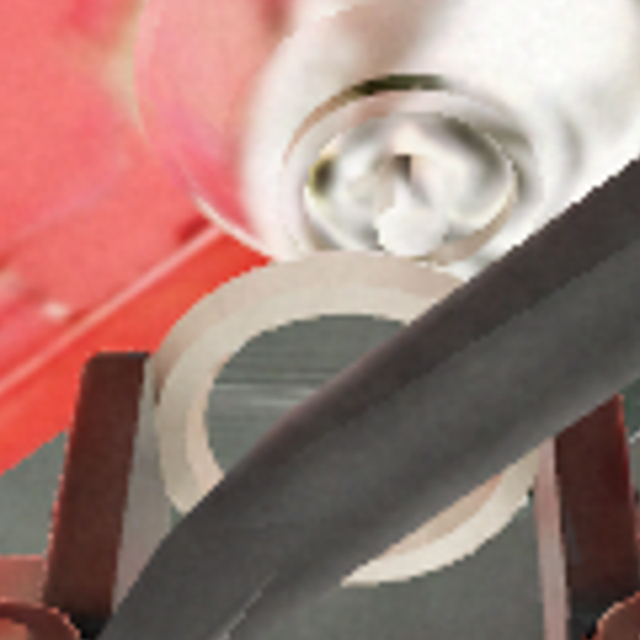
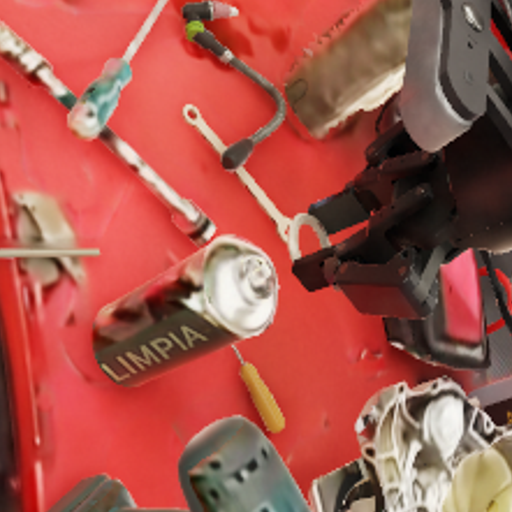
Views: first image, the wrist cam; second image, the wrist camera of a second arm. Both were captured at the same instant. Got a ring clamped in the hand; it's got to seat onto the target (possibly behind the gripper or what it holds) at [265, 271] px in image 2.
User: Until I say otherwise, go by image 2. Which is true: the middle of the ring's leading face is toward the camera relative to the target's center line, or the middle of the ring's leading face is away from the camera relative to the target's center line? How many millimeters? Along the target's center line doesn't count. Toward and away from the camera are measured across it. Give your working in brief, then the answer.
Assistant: Image 2: leading end at (307, 249), target at (265, 271)
Image 1: leading end at (348, 408), target at (411, 229)
Let g be the gap along the axis, d the offset away from image 2's camera, and s the offset downward in image 2
s ≈ 0.7 mm
In image 2 it looks 29.2 mm out along the axis: 0.73 g + 0.69 d = 29.2
In image 1 it looks 17.5 mm out along the axis: 0.67 g - 0.4 d - 0.62 s = 17.5
Solving: g = 31.9 mm, d = 8.6 mm
So: 8.6 mm away
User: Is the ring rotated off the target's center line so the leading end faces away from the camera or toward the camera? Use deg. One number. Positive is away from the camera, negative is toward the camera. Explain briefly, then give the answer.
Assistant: If it were straight, the ring would be seen about 49° from end-on
It's seen about 54° from end-on
Its tail end leans 54 - 49 = 5° away from the camera, so its leading end points toward the camera
So: -5
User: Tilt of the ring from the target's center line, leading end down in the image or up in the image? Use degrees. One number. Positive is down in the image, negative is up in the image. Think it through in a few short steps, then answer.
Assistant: Leading end at (307, 249)
10 mm back along its center line: (319, 244)
If it were straight, that would be at (317, 243)
The difference has a component of 2.0 px down in the image
At about 1.75 px/mm, that's 2.0 / 1.75 = 1.1 mm
Its tail end leans asin(1.1 / 10) = 6° that way, so its leading end points up in the image
So: -6
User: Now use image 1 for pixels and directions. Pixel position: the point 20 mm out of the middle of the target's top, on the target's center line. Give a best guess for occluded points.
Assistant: (415, 357)
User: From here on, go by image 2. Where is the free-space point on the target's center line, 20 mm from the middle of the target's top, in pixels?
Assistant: (286, 259)
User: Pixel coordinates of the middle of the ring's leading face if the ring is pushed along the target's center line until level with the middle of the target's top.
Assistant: (274, 267)
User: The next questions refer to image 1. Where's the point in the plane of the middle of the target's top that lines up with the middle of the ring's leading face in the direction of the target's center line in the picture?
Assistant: (347, 196)
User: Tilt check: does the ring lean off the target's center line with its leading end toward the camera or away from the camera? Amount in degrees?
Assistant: 8° away
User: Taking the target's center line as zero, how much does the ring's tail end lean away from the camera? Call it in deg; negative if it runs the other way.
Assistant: -8
